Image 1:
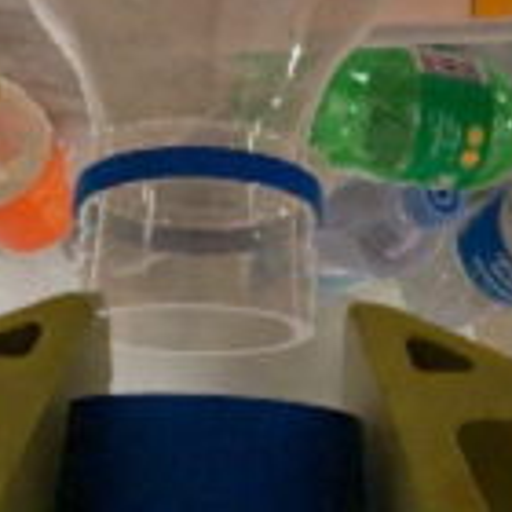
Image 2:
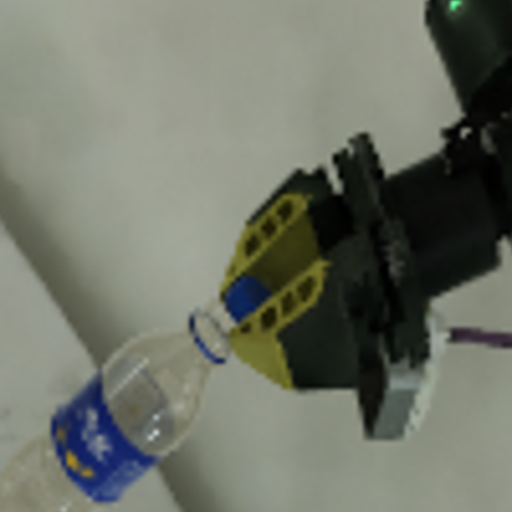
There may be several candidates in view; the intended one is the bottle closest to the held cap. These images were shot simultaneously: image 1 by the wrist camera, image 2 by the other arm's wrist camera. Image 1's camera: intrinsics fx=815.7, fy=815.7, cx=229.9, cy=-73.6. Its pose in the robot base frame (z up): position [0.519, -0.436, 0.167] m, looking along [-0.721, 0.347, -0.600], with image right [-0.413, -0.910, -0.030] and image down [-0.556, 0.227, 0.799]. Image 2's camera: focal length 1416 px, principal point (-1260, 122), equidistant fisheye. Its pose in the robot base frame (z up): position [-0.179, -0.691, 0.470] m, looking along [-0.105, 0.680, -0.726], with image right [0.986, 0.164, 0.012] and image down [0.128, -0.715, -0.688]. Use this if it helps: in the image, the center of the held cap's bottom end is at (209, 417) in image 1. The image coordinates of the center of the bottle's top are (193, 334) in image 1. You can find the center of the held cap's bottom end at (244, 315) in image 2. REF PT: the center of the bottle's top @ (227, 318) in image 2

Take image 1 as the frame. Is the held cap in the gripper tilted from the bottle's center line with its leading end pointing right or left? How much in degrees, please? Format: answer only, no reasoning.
Right, 1°
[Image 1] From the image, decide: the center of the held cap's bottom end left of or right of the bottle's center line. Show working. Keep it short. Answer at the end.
Leading end at (209, 417), bottle at (193, 334)
Gap along the axis ≈ 7.8 mm
Pushed straight on, it lands at (213, 324)
Its miss has a component of 19.1 px right
Scale that way ≈ 9.96 px/mm
Offset = 19.1 / 9.96 = 1.9 mm
Final answer: Right
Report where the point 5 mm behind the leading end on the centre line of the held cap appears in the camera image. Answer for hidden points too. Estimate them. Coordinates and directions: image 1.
(206, 482)
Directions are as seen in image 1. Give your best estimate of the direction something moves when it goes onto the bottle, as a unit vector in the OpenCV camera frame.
[0.03, -0.80, 0.60]
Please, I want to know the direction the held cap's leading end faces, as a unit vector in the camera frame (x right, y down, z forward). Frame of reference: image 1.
[0.04, -0.79, 0.61]
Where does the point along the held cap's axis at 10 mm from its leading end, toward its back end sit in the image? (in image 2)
(257, 301)
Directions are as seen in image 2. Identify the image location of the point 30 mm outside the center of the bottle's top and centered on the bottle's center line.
(266, 275)
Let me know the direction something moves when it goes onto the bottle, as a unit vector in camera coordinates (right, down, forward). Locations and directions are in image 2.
[-0.01, 0.69, 0.73]
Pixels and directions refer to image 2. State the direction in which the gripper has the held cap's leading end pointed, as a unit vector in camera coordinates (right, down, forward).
[-0.02, 0.69, 0.72]
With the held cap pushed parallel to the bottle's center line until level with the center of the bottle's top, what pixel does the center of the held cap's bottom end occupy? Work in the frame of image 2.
(234, 326)
